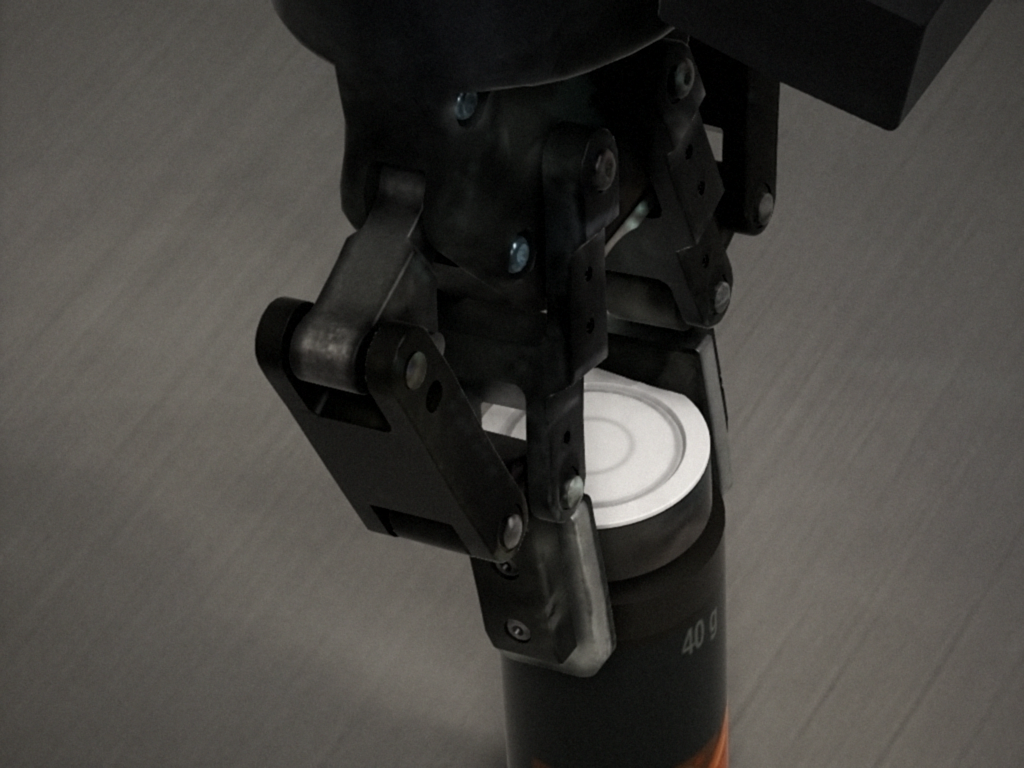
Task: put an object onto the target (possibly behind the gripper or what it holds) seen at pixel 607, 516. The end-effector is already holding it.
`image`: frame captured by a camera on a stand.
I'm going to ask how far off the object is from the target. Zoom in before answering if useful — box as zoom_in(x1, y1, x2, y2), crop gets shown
zoom_in(390, 250, 870, 730)
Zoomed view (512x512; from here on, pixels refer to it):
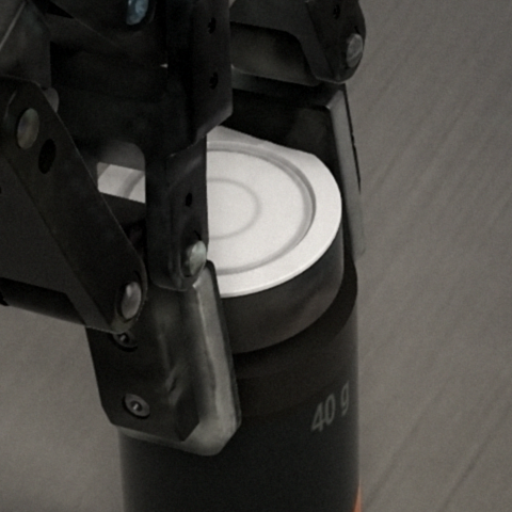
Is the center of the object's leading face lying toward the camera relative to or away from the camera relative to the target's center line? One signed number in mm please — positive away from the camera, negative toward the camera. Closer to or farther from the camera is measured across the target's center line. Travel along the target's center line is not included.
1
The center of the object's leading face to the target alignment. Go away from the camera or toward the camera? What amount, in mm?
Toward, 1 mm
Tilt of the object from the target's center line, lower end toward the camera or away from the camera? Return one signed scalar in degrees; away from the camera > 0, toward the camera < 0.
-4.8
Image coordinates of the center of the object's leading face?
(217, 268)
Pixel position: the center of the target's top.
(231, 284)
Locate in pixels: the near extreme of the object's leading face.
(221, 354)
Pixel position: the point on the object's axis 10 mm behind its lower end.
(214, 221)
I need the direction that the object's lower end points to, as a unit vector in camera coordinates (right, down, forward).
[0.06, 0.76, 0.65]
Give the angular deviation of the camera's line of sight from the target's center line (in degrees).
42.9°
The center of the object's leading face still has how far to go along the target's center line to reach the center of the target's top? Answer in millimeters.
3 mm
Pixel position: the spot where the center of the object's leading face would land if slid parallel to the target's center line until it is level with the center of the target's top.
(217, 281)
